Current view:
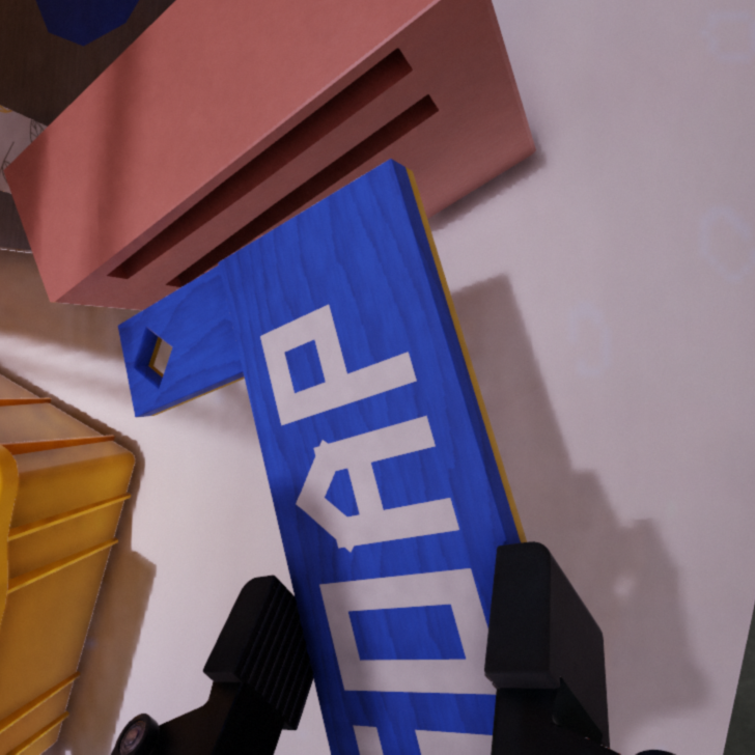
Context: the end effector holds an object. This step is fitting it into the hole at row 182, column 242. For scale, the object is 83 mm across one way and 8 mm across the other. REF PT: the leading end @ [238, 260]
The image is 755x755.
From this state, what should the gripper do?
Swing the object's rear end 10 degrees to the right, pivoting on its leading end. Roll it 9 degrees clockwise, as seen from its rear end. Move the object 8 mm to the right and 1 mm further from the camera. Then guide it straight in.
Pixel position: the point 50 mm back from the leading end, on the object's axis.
[293, 492]
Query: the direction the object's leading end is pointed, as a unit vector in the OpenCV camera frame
[-0.25, -0.95, 0.18]
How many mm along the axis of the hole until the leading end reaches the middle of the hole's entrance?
17 mm
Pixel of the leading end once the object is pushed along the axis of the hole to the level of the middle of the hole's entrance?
[209, 194]
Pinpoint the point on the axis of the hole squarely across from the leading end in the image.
[271, 248]
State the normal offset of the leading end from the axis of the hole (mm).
8 mm
